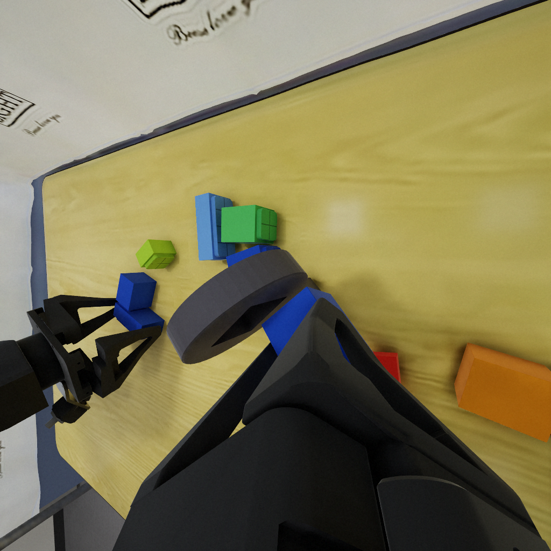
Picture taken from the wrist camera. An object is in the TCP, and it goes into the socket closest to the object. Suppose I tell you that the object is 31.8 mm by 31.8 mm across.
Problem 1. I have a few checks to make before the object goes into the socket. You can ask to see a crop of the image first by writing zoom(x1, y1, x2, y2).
zoom(210, 110, 490, 390)
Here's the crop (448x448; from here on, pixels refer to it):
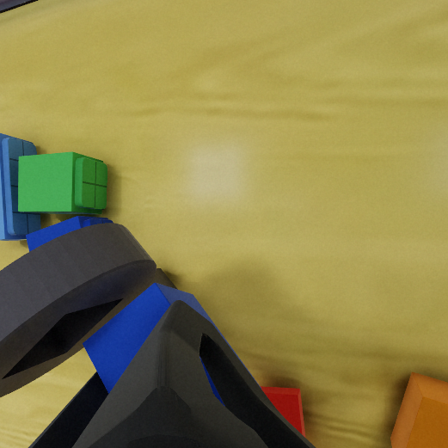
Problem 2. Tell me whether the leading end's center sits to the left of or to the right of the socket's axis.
right
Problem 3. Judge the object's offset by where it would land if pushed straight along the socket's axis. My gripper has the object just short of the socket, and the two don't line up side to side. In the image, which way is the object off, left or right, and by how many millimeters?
Right, 24.9 mm
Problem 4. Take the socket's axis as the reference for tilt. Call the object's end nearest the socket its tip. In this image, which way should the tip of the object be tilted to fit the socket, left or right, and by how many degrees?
Left, 6 degrees
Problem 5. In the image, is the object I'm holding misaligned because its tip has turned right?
Yes
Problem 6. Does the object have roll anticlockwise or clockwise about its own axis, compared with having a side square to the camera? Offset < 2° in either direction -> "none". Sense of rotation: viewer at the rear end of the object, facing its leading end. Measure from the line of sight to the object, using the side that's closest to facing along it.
anticlockwise
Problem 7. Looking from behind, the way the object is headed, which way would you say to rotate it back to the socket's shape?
Counterclockwise.
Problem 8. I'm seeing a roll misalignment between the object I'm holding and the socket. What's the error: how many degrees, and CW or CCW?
7° CW
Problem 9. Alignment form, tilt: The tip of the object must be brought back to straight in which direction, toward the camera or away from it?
The tip must be brought back 10° toward the camera.
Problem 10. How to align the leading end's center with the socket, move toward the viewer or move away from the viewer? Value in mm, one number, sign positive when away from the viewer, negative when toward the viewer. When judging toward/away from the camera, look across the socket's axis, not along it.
5.0
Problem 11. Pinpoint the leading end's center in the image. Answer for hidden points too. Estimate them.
(140, 317)
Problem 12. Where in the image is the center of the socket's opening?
(65, 336)
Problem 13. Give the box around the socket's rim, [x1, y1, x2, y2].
[0, 298, 124, 379]
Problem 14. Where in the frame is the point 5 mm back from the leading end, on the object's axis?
(148, 329)
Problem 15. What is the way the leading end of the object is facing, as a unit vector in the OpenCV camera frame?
[-0.47, -0.75, 0.46]
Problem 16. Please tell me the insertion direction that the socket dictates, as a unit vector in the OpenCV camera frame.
[-0.58, -0.76, 0.30]
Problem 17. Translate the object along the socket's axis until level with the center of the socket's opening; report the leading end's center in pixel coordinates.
(121, 292)
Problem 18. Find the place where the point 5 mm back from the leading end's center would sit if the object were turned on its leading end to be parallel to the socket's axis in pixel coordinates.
(149, 329)
